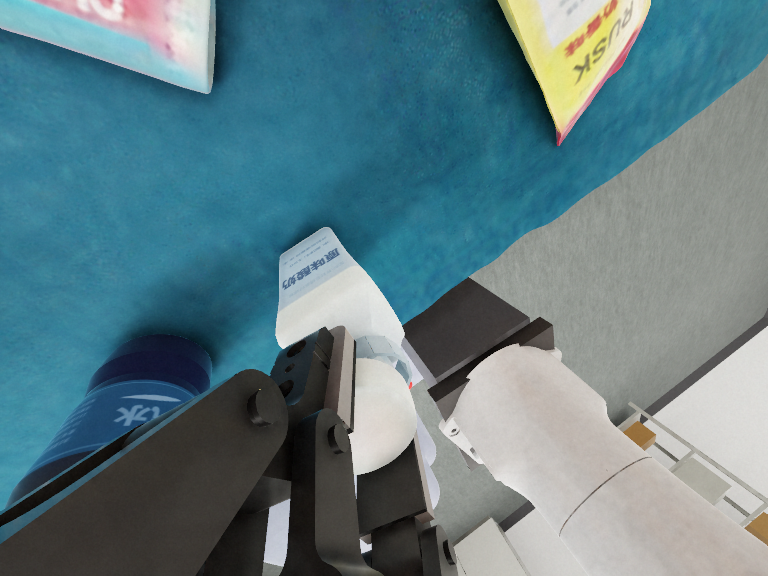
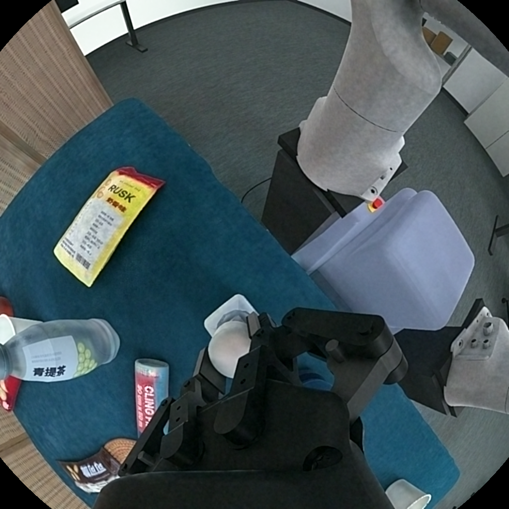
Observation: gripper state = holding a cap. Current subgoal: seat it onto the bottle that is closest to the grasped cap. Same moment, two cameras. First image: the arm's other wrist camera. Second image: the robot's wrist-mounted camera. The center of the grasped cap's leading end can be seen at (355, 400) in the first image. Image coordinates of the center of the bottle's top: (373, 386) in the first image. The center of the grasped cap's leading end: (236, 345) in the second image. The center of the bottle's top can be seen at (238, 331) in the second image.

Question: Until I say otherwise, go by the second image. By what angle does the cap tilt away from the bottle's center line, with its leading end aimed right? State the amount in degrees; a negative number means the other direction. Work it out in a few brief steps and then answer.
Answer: Leading end at (236, 345)
10 mm back along its center line: (235, 351)
If it were straight, that would be at (236, 348)
The difference has a component of 1.4 px left
At about 1.54 px/mm, that's 1.4 / 1.54 = 0.9 mm
Its rear end leans asin(0.9 / 10) = 5° that way, so its leading end points right
Answer: 5
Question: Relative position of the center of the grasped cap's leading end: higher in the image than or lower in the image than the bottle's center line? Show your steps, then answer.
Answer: Leading end at (236, 345), bottle at (238, 331)
Gap along the axis ≈ 6.0 mm
Pushed straight on, it lands at (237, 344)
Its miss has a component of 12.2 px toward the bottom of the picture
Scale that way ≈ 1.34 px/mm
Offset = 12.2 / 1.34 = 9.1 mm
Answer: Lower
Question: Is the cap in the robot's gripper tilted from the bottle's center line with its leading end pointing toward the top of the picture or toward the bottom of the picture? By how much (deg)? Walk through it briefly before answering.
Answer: Leading end at (236, 345)
10 mm back along its center line: (235, 351)
If it were straight, that would be at (236, 348)
The difference has a component of 2.7 px toward the bottom of the picture
At about 1.46 px/mm, that's 2.7 / 1.46 = 1.8 mm
Its rear end leans asin(1.8 / 10) = 10° that way, so its leading end points toward the top of the picture
Answer: Up, 10 degrees
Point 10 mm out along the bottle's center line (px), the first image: (383, 407)
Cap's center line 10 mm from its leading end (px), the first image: (359, 422)
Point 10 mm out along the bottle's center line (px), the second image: (238, 333)
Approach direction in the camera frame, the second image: [-0.06, 0.22, 0.97]
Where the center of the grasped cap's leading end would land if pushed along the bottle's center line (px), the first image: (350, 387)
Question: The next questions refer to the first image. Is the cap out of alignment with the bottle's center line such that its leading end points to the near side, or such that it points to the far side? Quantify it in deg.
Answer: Far side, 9 degrees
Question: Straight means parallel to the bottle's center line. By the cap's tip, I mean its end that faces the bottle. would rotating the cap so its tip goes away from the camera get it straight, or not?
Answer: no
